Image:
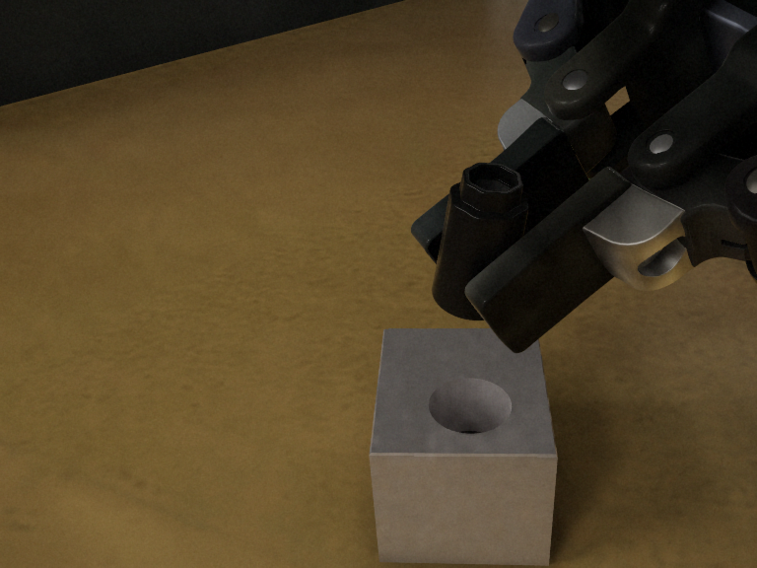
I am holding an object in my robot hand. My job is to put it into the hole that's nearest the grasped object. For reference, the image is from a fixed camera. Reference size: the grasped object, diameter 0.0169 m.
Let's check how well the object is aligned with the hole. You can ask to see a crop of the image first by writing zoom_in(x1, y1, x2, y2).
zoom_in(360, 90, 740, 470)
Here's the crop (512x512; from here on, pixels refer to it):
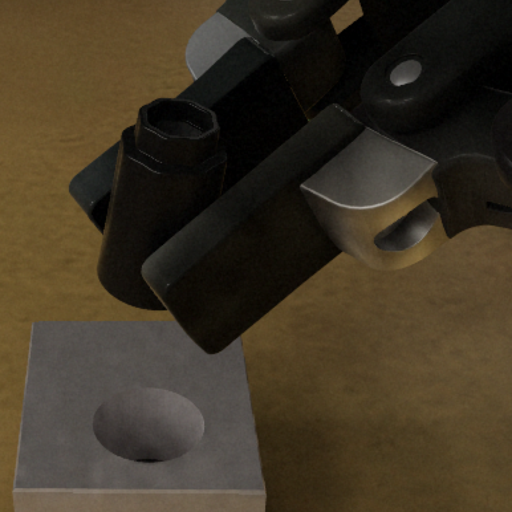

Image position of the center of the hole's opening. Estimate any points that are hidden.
(148, 423)

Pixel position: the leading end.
(149, 275)

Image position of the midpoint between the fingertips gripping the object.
(139, 274)

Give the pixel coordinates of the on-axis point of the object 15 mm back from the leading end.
(164, 198)

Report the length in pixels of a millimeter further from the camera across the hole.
3.9

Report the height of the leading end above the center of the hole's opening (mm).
31

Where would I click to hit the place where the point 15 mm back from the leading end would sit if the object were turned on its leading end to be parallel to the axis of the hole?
(149, 192)

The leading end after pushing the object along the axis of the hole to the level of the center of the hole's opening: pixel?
(149, 424)

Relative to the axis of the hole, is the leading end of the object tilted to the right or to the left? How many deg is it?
8 degrees left

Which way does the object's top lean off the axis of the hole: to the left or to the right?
Right

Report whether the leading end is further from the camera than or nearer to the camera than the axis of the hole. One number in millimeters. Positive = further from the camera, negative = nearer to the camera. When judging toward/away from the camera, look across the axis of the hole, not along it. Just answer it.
0

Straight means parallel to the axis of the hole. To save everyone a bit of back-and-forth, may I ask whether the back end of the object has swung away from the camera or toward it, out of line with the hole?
Toward

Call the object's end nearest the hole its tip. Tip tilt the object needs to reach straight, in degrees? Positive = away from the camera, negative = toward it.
-6°
